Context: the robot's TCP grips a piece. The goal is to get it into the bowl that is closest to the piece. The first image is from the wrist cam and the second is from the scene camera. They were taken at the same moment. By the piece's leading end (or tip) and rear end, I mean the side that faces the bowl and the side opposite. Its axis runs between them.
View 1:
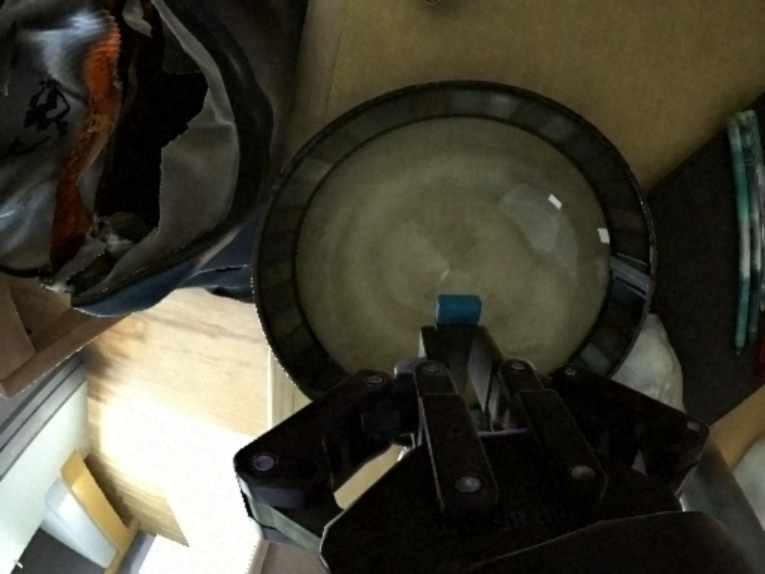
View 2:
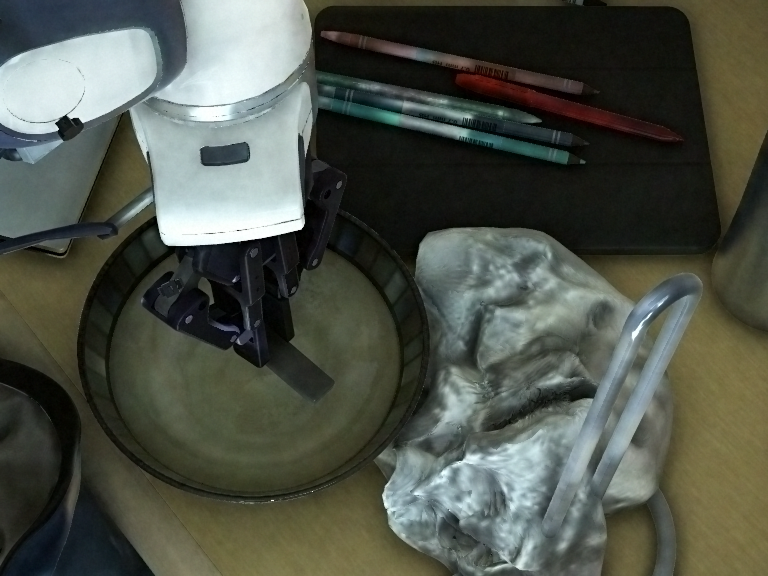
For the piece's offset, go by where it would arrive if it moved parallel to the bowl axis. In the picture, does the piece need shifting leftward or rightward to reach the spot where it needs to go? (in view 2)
It needs shifting leftward.
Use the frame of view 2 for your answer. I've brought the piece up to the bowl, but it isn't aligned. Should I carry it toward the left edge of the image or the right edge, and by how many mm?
The left edge, 12.0 mm
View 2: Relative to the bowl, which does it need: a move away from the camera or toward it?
away
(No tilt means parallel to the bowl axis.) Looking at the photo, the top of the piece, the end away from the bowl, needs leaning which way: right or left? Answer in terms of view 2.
left
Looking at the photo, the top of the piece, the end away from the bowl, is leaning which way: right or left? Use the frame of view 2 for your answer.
right
